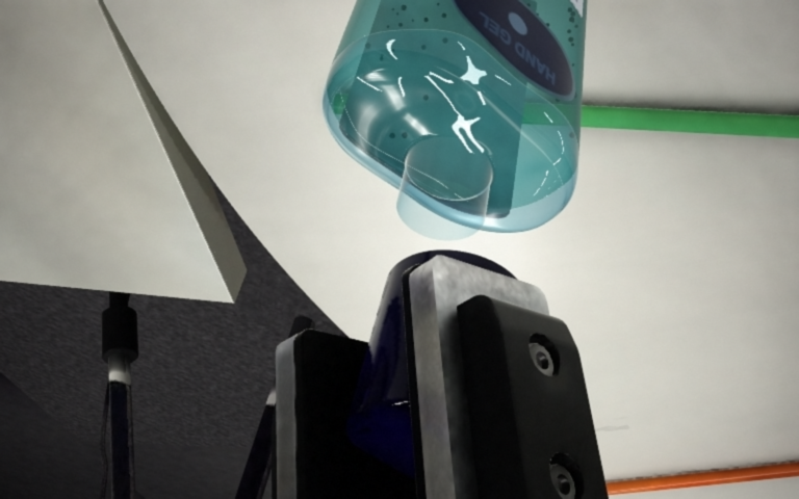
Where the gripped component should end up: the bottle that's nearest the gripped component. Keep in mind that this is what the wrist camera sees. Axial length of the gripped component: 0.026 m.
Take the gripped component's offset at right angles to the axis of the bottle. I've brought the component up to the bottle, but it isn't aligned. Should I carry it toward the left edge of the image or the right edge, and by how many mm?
The left edge, 4.8 mm
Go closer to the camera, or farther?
Closer.
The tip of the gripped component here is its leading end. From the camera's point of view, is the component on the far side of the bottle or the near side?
The far side
